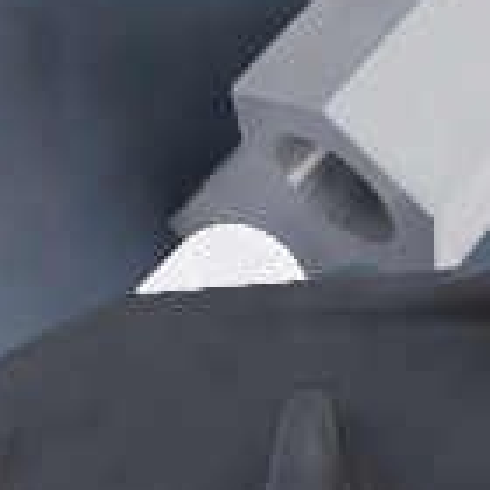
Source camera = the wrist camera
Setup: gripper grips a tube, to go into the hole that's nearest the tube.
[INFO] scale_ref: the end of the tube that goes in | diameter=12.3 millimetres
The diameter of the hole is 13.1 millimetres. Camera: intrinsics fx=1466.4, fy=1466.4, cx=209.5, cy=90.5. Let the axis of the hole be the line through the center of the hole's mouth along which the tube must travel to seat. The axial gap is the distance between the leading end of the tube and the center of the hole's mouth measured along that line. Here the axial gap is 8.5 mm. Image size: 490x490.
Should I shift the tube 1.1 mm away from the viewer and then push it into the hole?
No. Swing the tube's back end 15° away from the viewer, pivoting on its leading end. Then make that move, and push it straight in.
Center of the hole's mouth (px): (333, 189)
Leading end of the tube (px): (273, 256)
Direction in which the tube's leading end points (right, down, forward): [0.59, -0.57, 0.58]
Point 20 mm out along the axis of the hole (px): (182, 362)
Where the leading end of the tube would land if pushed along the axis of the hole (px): (336, 185)
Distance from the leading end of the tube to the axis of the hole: 1.1 mm
